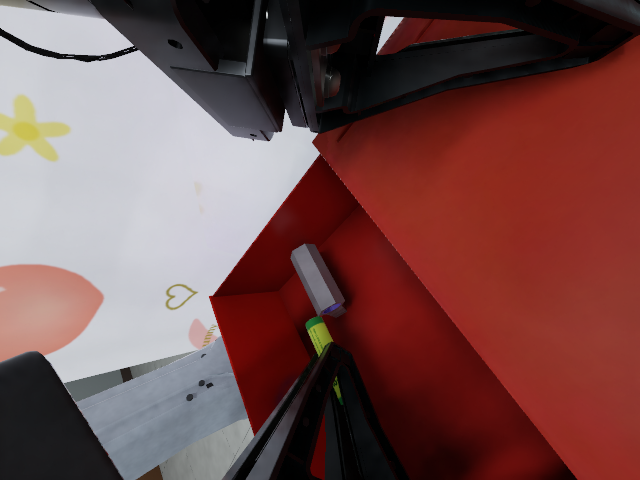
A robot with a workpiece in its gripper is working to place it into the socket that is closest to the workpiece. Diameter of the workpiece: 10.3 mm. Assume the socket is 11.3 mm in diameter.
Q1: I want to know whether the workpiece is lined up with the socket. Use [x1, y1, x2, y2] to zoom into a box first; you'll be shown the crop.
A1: [270, 270, 380, 380]
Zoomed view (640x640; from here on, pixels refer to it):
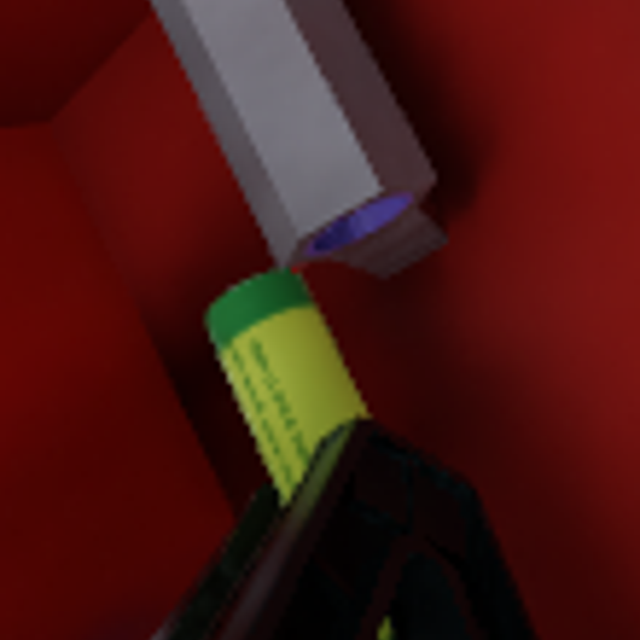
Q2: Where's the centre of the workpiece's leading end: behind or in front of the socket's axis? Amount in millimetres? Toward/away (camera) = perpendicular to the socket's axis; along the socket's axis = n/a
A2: Can't tell exactly from this view: probably between 17.0 mm in front and 4.0 mm in front. A closer look or another angle would help.
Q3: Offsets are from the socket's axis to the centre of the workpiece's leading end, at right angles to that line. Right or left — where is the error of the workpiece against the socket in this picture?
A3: Left
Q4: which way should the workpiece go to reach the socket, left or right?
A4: right
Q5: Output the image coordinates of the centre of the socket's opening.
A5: (359, 224)
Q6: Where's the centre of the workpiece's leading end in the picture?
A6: (246, 285)
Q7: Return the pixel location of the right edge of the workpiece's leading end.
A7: (293, 261)
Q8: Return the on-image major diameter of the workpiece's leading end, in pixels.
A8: 106
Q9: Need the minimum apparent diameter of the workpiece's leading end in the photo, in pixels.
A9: 35
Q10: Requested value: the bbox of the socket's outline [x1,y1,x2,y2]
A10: [311, 197, 406, 252]
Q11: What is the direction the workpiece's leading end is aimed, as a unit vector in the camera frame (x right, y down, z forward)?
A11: [-0.43, -0.72, 0.54]
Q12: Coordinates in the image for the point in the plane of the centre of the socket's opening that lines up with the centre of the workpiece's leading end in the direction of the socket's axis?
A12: (235, 261)
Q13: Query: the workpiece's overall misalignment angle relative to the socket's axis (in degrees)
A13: 6.8
